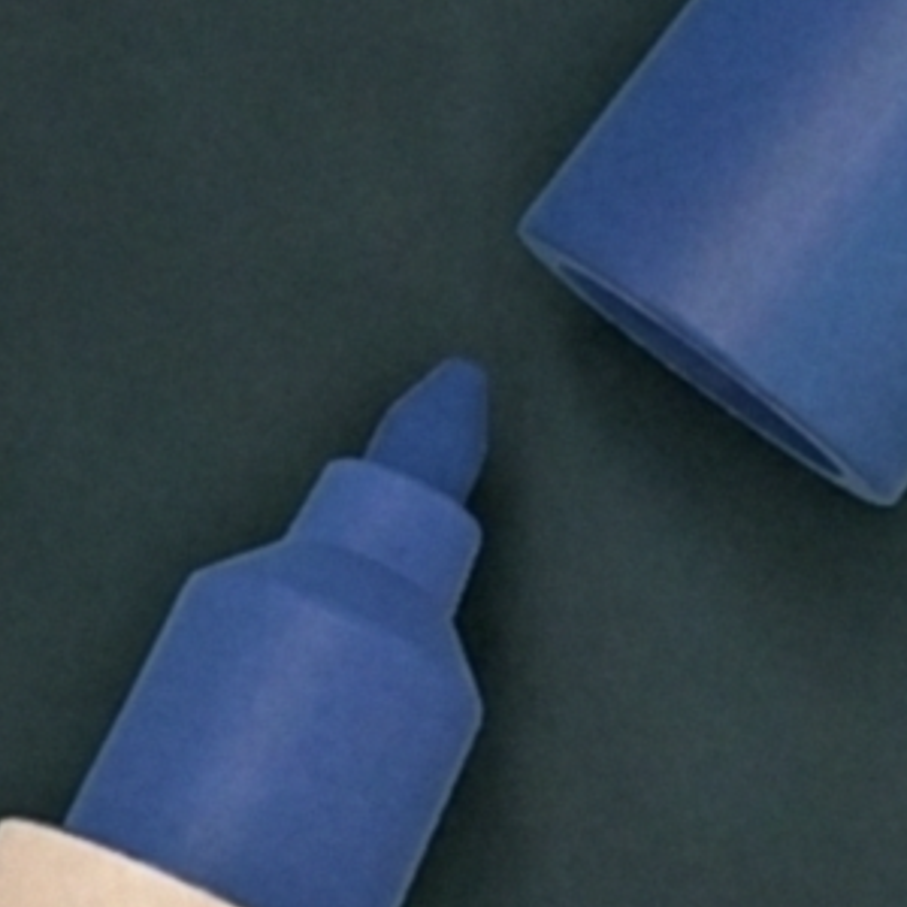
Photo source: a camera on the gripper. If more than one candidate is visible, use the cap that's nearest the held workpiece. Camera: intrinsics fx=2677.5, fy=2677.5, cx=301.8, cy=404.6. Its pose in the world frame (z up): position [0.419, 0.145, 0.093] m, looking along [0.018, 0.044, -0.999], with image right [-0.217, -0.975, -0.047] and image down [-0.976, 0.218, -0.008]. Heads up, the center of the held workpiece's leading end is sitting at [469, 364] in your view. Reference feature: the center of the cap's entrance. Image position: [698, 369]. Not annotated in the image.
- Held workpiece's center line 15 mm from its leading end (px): [319, 680]
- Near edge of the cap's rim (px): [712, 362]
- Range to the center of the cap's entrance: 11.1 cm
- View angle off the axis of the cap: 86 degrees
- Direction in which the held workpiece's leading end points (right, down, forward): [0.42, -0.86, 0.29]
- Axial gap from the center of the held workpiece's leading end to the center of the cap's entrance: 5.4 mm
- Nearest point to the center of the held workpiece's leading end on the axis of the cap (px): [618, 474]
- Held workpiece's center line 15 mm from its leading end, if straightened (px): [254, 647]
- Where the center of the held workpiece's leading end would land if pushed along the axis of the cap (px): [547, 261]
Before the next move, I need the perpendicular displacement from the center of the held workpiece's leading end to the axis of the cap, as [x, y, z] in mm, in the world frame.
[-5.8, -4.9, 2.8]
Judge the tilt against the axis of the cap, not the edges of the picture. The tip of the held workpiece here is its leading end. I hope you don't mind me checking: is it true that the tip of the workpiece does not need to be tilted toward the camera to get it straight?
No
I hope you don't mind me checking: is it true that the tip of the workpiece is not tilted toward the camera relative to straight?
Yes
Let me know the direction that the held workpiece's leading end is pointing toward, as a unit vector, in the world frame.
[0.75, -0.59, -0.31]
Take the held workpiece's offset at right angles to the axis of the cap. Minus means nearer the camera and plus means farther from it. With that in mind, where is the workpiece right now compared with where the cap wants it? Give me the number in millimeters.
+2.6 mm
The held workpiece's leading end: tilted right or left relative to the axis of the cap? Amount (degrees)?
12 degrees left
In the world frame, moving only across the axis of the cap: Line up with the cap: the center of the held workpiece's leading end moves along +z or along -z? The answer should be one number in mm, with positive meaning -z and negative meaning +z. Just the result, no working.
-2.8
